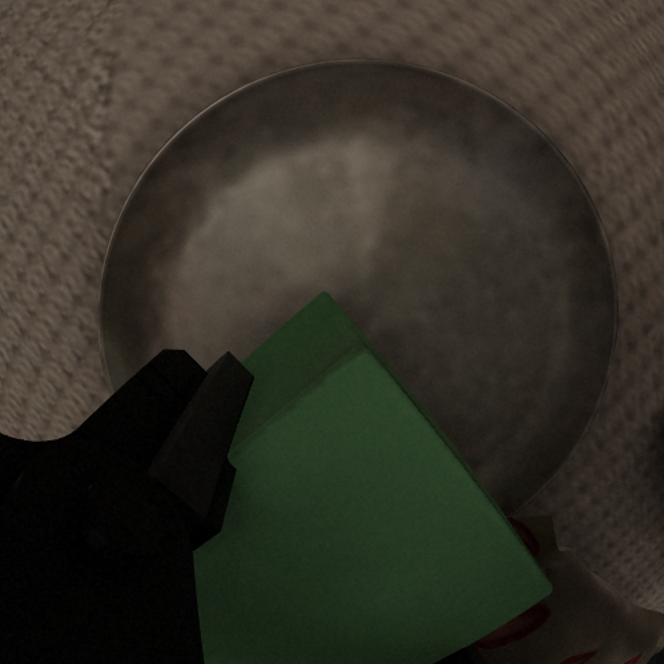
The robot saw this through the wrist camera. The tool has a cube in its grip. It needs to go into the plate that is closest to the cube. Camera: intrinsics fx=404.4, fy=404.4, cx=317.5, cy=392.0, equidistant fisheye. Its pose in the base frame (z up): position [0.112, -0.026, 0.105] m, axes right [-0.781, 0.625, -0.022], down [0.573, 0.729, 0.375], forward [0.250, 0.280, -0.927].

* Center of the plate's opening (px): (373, 354)
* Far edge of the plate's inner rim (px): (382, 564)
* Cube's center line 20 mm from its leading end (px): (317, 491)
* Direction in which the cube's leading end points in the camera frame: [-0.04, -0.36, 0.93]
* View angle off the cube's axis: 28.4 degrees
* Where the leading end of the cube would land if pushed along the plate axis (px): (314, 426)
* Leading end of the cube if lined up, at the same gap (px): (376, 364)

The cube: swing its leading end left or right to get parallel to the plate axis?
Right

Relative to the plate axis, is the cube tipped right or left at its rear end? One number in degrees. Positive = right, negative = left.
+3.9

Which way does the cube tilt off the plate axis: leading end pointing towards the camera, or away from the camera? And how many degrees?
0.2 degrees away

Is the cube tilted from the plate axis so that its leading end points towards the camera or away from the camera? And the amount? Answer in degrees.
0.2 degrees away

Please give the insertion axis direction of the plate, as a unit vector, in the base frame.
[0.00, 0.00, -1.00]

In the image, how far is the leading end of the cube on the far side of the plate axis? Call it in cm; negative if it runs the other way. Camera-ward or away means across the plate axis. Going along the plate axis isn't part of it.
+1.72

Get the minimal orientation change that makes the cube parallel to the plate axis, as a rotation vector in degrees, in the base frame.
[2, 3, 0]

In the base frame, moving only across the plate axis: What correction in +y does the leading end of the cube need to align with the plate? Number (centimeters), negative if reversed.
-0.62

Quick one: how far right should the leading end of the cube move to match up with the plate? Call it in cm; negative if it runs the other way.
+1.56

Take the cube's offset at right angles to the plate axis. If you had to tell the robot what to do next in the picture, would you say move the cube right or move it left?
I'd say move it right.

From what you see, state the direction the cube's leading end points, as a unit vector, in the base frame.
[0.06, -0.03, -1.00]
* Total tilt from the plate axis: 3.9 degrees
